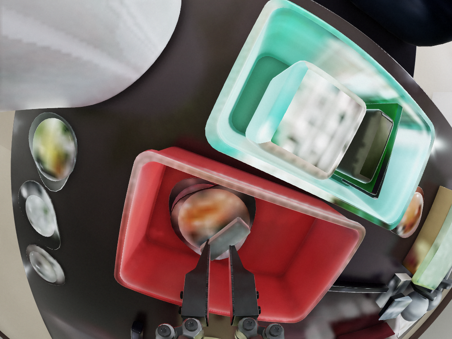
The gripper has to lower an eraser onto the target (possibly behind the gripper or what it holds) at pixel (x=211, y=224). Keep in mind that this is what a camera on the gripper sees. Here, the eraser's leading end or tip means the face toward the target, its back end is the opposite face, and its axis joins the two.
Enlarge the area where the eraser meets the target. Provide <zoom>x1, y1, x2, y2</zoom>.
<zoom>130, 150, 270, 290</zoom>
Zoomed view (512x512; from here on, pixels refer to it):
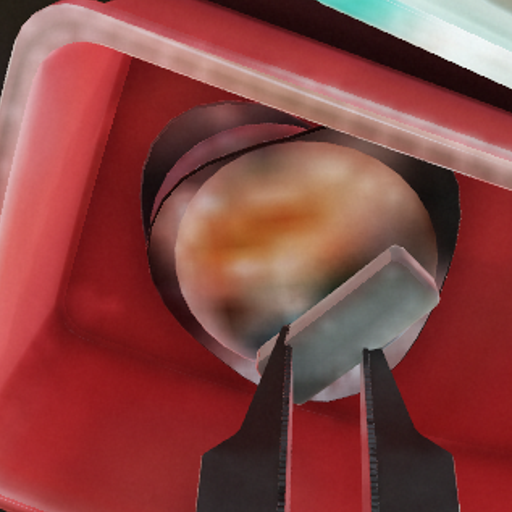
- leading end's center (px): [344, 315]
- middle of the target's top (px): [298, 272]
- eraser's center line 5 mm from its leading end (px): [345, 329]
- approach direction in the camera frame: [-0.05, -0.23, 0.97]
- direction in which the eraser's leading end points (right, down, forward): [-0.05, -0.22, 0.98]
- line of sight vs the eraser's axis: 31°
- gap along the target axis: 13.0 mm
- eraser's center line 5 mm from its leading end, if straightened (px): [345, 329]
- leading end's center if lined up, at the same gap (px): [297, 305]
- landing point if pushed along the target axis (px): [342, 282]
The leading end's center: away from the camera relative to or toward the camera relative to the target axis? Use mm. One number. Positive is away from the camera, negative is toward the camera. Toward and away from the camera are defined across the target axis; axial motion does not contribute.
+2.6
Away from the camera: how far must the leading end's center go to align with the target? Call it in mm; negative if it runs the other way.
-2.6
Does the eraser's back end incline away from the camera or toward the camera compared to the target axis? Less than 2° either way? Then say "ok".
ok
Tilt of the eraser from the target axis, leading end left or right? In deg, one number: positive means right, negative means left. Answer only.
0
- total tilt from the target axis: 1°
